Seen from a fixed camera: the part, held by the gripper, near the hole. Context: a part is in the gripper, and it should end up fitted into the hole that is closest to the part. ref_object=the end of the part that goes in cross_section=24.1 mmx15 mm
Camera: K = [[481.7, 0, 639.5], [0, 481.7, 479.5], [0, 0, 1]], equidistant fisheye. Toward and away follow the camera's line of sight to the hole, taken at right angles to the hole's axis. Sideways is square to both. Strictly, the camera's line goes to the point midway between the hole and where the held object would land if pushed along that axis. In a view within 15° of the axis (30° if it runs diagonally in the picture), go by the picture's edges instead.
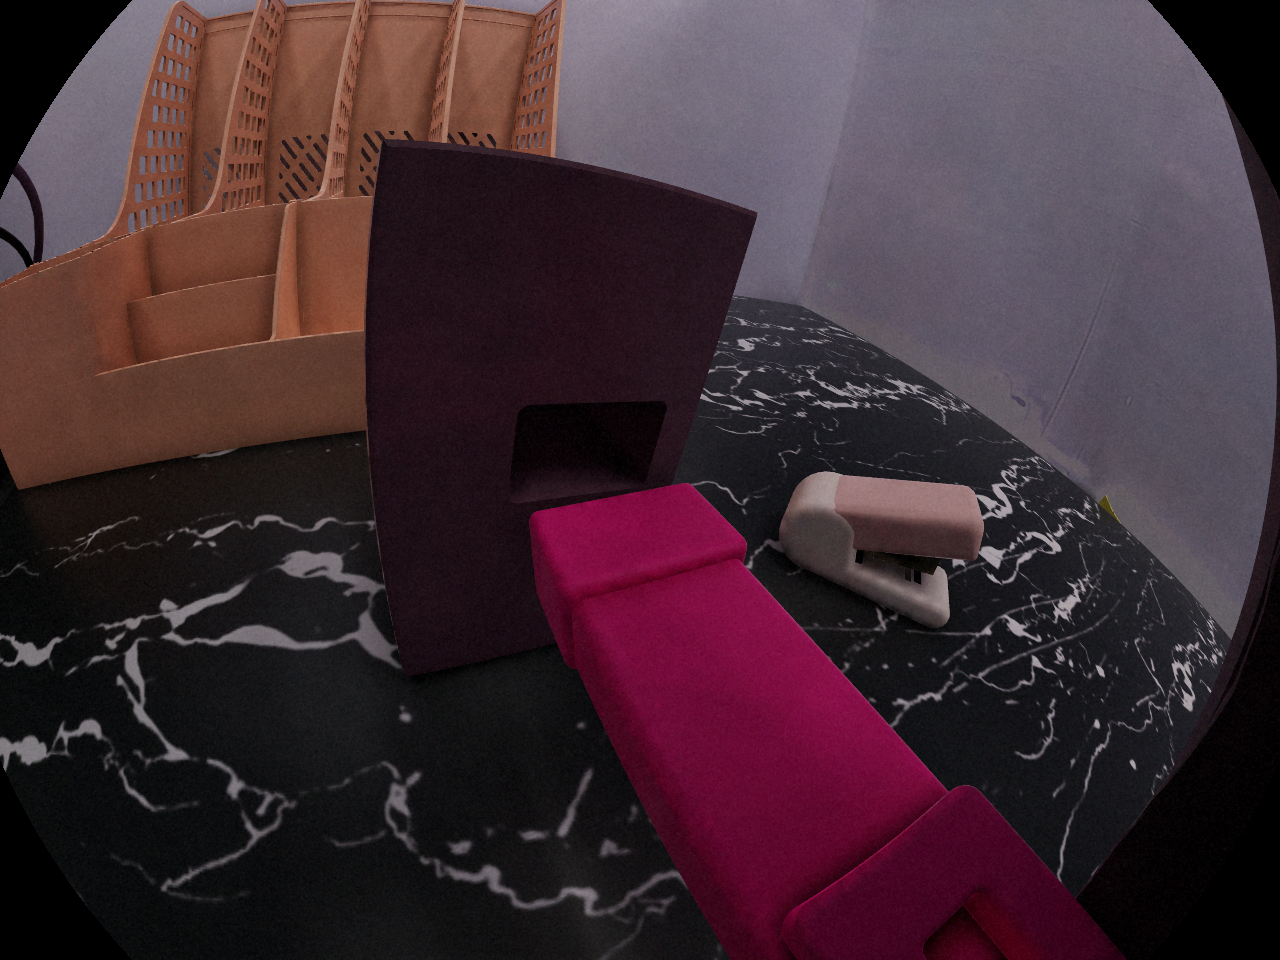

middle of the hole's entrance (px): (589, 451)
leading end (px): (611, 536)
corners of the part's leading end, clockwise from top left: (525, 508), (690, 477), (680, 557), (534, 592)
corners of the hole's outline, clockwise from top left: (518, 405), (669, 401), (644, 486), (507, 504)
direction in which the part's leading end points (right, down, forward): [-0.41, -0.49, 0.77]
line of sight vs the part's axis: 43°
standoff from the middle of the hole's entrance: 0.019 m
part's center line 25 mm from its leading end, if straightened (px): (710, 672)
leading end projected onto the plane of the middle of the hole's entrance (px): (561, 463)
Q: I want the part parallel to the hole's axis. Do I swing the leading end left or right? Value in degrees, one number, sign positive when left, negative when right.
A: 1
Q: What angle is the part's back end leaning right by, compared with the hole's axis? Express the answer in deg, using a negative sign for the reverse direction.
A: -1
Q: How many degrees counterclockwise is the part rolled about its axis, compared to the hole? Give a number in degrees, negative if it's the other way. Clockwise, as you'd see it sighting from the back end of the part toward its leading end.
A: 9
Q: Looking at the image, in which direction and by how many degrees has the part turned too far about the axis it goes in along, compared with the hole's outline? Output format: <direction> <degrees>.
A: counterclockwise 9
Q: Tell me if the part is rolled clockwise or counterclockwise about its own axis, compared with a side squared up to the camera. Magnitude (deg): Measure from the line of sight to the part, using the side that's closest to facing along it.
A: 26° clockwise
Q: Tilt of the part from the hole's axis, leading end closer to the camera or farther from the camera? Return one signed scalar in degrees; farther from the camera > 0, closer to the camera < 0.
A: 9
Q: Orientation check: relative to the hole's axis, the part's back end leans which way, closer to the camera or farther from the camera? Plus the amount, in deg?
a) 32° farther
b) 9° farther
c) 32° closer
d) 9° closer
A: d
